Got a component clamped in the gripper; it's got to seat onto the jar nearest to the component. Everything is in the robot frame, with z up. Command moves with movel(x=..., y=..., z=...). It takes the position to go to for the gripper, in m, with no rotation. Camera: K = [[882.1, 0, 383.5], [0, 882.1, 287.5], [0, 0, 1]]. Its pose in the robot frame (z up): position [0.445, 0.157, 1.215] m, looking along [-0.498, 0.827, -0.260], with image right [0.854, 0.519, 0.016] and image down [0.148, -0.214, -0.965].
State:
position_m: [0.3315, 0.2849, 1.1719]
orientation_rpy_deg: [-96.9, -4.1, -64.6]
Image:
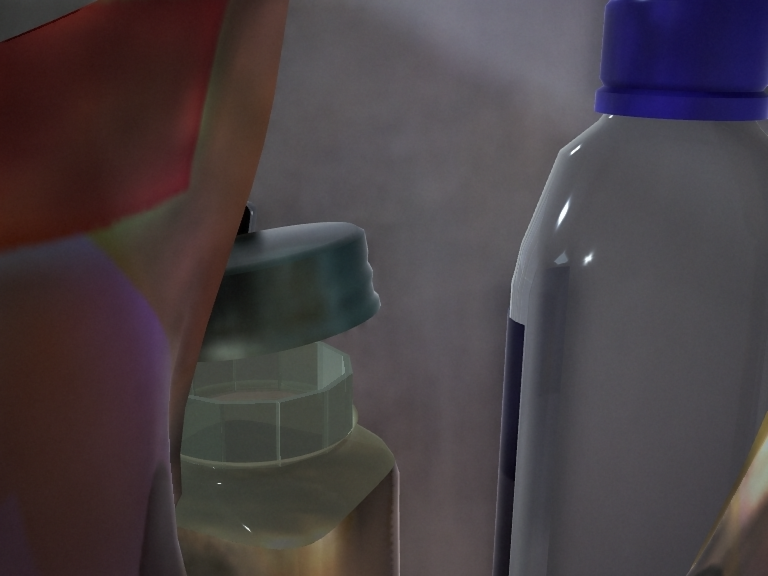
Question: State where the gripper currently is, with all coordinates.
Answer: [0.3315, 0.2849, 1.1719]
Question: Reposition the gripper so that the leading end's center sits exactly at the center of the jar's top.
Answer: movel(x=0.3326, y=0.2782, z=1.1655)
